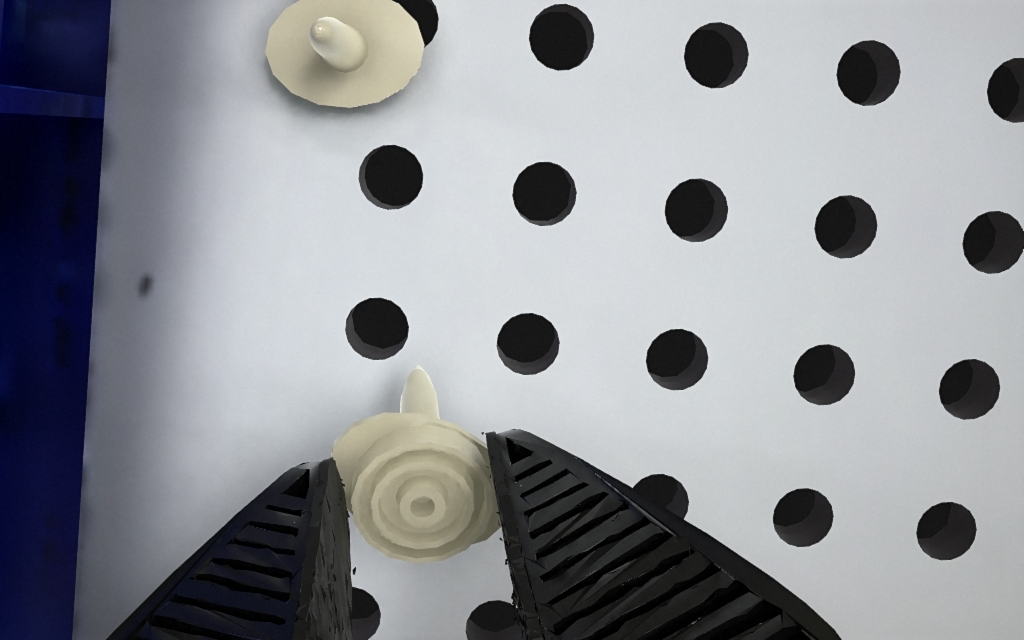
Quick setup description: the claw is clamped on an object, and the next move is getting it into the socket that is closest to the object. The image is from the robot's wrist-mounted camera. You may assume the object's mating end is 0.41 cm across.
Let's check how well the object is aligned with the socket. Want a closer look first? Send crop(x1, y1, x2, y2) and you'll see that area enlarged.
crop(240, 230, 530, 520)
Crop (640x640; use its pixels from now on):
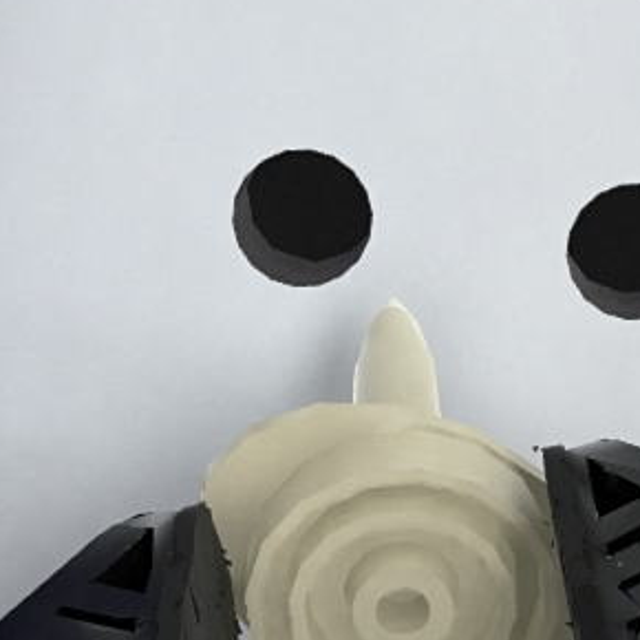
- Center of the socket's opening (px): [302, 218]
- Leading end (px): [392, 296]
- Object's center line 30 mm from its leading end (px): [400, 528]
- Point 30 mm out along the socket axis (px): [264, 293]
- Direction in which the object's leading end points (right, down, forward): [-0.09, -0.40, 0.91]
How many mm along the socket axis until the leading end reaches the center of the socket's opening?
Unclear when looking along the axis: about 13 to 33 mm. A side view would settle it.
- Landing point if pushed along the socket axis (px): [402, 252]
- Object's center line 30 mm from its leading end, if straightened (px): [368, 395]
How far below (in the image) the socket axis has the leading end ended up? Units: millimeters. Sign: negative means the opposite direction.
+2.6
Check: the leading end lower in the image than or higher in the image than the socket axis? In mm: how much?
Lower, 2.6 mm
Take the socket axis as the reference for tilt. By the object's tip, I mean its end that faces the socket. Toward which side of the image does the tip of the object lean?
Left
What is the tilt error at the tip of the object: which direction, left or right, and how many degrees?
Left, 3°
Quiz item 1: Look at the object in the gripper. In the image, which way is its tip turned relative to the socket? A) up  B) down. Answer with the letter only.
A
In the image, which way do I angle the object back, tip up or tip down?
Tip down
